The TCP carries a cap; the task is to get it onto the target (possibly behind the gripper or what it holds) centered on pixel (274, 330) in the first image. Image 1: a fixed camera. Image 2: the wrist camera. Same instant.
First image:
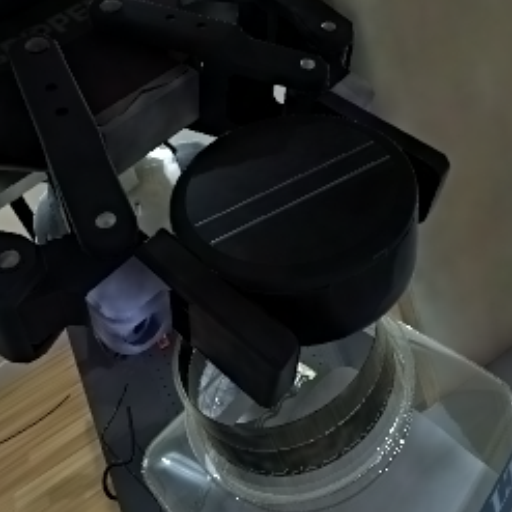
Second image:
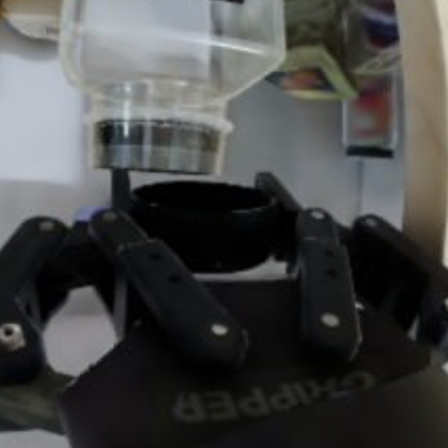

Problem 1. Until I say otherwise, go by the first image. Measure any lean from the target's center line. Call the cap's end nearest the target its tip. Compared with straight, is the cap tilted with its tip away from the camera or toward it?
It's tilted with its tip away from the camera.
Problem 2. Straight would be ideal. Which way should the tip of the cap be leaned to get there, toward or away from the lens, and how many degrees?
Toward the lens, 6.7°
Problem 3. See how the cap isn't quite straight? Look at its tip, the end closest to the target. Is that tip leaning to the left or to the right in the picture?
Left
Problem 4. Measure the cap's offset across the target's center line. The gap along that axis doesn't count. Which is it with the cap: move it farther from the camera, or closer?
Move it closer to the camera, 13.3 mm.
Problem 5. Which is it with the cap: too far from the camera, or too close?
Too far from the camera, 13.3 mm.
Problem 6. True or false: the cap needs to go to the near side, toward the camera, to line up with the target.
True
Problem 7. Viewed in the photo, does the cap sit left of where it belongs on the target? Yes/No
No
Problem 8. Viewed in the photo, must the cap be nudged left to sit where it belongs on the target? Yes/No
Yes
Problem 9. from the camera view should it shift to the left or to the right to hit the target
to the left
